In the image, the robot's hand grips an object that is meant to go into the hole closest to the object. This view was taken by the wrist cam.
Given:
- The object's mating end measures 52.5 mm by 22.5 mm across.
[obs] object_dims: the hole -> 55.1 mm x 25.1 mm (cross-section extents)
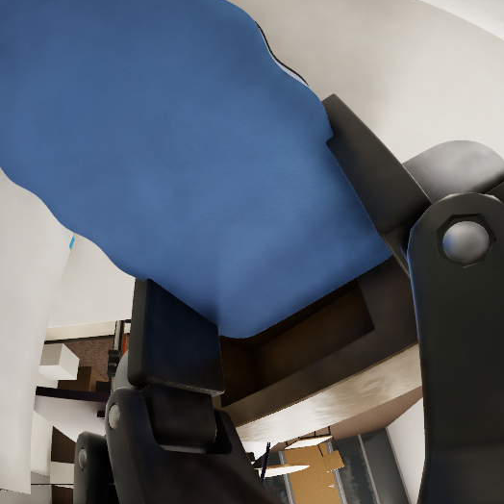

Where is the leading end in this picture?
[311, 270]

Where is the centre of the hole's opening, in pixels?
[277, 336]

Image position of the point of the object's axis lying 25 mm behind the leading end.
[245, 207]

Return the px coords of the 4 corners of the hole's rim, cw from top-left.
[215, 339], [344, 247], [376, 328], [220, 408]

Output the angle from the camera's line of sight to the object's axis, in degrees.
53

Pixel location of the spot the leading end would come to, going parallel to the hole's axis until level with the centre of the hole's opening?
[319, 275]

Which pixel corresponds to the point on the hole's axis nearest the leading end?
[268, 333]

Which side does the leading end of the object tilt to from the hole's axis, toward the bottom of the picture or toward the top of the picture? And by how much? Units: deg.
9° down

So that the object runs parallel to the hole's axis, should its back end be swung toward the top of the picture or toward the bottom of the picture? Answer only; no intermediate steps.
down

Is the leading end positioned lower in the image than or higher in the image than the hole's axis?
higher

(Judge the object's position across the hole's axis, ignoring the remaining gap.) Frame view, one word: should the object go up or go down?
down

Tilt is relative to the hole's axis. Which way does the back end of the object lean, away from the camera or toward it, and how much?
Away from the camera, 4 degrees.

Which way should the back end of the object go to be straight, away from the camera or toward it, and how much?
Toward the camera, 4 degrees.

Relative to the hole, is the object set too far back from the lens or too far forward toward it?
Too far forward toward the lens, 4 mm.

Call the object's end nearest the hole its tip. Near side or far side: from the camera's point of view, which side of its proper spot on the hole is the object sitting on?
Near side

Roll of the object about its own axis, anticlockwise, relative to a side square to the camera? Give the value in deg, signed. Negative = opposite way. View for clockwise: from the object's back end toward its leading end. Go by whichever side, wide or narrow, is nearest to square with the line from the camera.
-23
